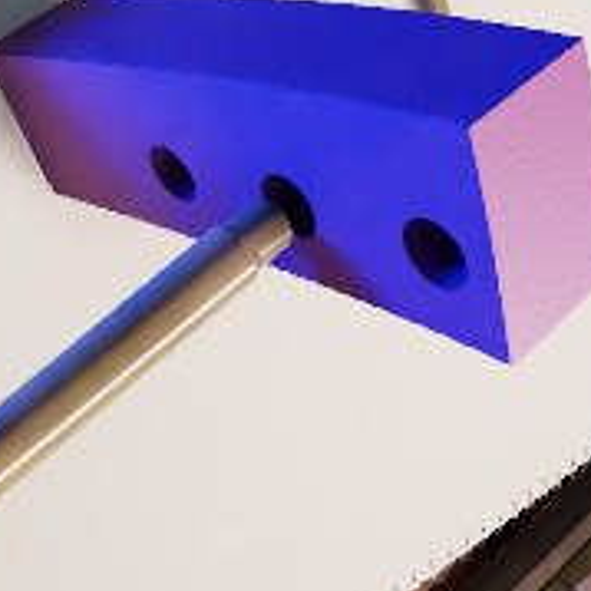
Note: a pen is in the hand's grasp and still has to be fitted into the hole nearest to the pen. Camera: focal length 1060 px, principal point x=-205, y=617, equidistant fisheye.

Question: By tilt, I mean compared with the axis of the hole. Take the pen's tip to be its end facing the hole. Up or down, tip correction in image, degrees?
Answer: Down 3°

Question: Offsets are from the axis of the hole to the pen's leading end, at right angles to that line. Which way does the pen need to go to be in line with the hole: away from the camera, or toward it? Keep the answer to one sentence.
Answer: It needs to go toward the camera.

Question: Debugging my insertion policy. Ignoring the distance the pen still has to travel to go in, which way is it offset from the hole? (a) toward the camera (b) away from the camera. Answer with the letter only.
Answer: b
